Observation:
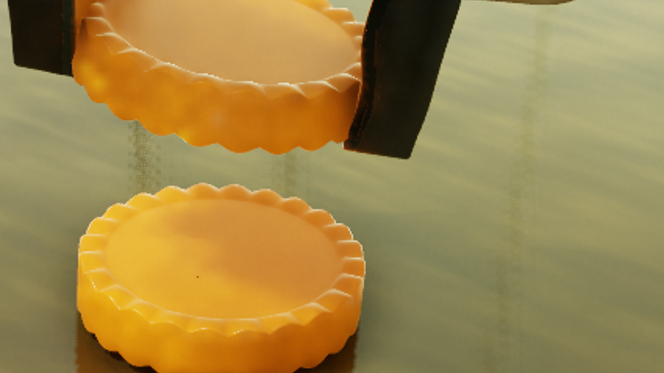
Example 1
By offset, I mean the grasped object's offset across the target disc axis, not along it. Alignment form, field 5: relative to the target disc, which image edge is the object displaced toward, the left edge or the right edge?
Left edge

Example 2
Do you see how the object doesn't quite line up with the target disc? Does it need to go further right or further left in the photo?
It needs to go further right.

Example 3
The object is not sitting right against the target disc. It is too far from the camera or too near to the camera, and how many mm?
Too near to the camera, by 0.7 mm.

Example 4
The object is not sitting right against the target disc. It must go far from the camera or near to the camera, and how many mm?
Far from the camera, by 0.7 mm.

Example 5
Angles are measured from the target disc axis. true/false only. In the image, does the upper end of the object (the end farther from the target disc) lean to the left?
false

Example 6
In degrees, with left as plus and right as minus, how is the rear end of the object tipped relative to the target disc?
-6°
